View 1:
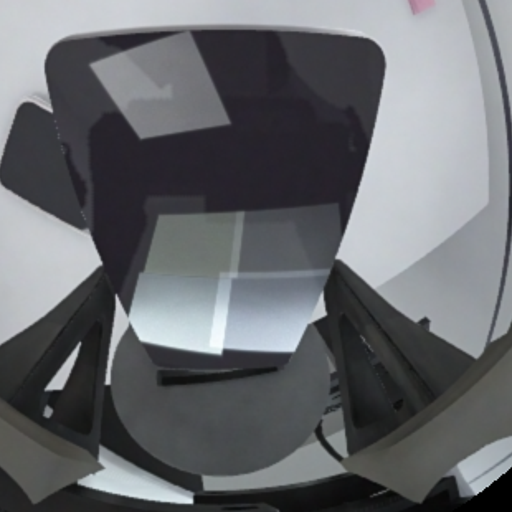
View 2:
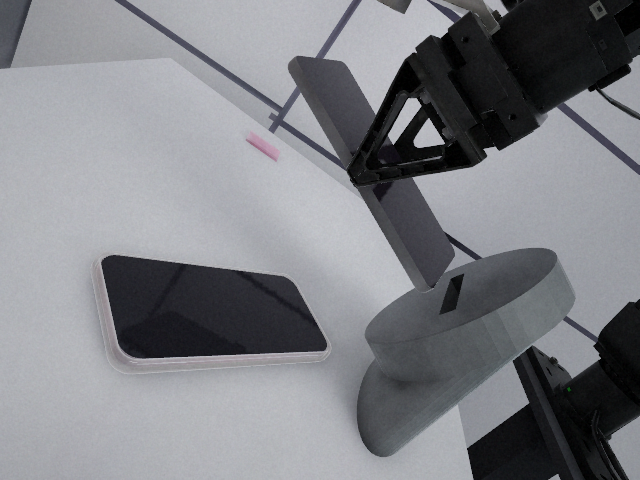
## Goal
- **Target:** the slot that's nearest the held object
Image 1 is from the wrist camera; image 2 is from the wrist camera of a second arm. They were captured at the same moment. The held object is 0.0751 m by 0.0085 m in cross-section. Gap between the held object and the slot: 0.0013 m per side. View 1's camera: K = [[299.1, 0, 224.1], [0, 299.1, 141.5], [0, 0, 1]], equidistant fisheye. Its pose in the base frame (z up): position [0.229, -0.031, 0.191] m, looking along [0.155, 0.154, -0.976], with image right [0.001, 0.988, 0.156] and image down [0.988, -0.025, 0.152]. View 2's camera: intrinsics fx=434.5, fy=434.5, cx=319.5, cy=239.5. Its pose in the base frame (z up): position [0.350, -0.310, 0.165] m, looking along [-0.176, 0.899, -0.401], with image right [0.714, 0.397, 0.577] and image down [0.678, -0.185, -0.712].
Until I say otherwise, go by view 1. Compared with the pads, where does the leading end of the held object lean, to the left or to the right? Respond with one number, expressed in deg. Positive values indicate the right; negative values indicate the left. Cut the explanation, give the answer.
0
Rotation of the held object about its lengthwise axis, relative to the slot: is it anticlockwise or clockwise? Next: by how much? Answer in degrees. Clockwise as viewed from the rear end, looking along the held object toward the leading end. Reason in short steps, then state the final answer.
Across its leading end, its midline runs from [160, 361] to [282, 360]
Matched to the slot, that would run from [160, 368] to [280, 352]
So it's rolled about 8° clockwise
=> Clockwise, 8°
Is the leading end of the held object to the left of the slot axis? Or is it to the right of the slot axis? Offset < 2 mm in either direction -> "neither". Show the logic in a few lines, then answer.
Leading end at [221, 363], slot at [220, 372]
Gap along the axis ≈ 14.7 mm
Pushed straight in, it lands at [220, 369]
Its miss has a component of 0.0 px to the right
Scale that way ≈ 1.67 px/mm
Offset = 0.0 / 1.67 = 0.0 mm
=> neither
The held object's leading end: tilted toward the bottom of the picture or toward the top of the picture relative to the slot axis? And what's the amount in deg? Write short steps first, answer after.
Leading end at [221, 363]
50 mm back along its center line: [219, 327]
If it were straight, that would be at [222, 332]
The difference has a component of 5.5 px toward the top of the picture
At about 2.02 px/mm, that's 5.5 / 2.02 = 2.7 mm
Its rear end leans asin(2.7 / 50) = 3° that way, so its leading end points toward the bottom of the picture
=> Down, 3°
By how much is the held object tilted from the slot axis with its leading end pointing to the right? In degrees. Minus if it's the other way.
1
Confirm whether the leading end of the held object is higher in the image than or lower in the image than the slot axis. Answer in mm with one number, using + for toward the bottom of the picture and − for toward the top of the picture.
-2.3
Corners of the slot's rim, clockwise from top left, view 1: [155, 369], [280, 354], [285, 369], [156, 386]
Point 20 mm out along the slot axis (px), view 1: [221, 364]
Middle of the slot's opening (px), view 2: [452, 291]
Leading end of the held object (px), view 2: [440, 273]
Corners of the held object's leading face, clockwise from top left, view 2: [446, 259], [456, 255], [432, 291], [421, 296]
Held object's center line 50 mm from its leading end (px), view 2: [403, 210]
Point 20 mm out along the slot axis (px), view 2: [439, 265]
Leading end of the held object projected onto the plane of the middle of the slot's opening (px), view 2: [449, 292]
